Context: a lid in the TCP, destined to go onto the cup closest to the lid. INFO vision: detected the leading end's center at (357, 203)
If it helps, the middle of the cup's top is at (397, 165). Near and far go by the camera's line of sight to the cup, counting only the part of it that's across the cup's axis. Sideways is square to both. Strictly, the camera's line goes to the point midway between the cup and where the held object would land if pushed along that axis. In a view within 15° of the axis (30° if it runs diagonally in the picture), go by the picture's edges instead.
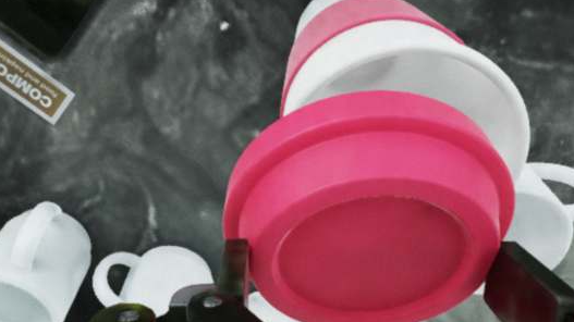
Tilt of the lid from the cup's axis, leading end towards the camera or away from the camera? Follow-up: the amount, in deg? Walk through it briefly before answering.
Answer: If it were straight, the lid would be seen about 36° from end-on
It's seen about 45° from end-on
Its rear end leans 45 - 36 = 9° away from the camera, so its leading end points towards the camera
=> Towards, 9 degrees
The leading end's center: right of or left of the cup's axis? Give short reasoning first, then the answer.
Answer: Leading end at (357, 203), cup at (397, 165)
Gap along the axis ≈ 10.6 mm
Pushed straight on, it lands at (353, 187)
Its miss has a component of 48.3 px left
Scale that way ≈ 2.8 px/mm
Offset = 48.3 / 2.8 = 17.2 mm
=> Left
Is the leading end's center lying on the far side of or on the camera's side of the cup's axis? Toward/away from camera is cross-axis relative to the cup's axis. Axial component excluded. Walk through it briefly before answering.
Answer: Leading end at (357, 203), cup at (397, 165)
Gap along the axis ≈ 10.6 mm
Pushed straight on, it lands at (353, 187)
Its miss has a component of 9.3 px away from the camera
Scale that way ≈ 2.25 px/mm
Offset = 9.3 / 2.25 = 4.1 mm
=> Far side
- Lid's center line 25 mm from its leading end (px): (368, 257)
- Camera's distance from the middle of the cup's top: 18.8 cm
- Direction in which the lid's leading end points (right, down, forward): [0.04, -0.68, 0.74]
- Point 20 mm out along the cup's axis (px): (409, 195)
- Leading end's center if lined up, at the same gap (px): (403, 180)
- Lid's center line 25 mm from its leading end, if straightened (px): (367, 248)
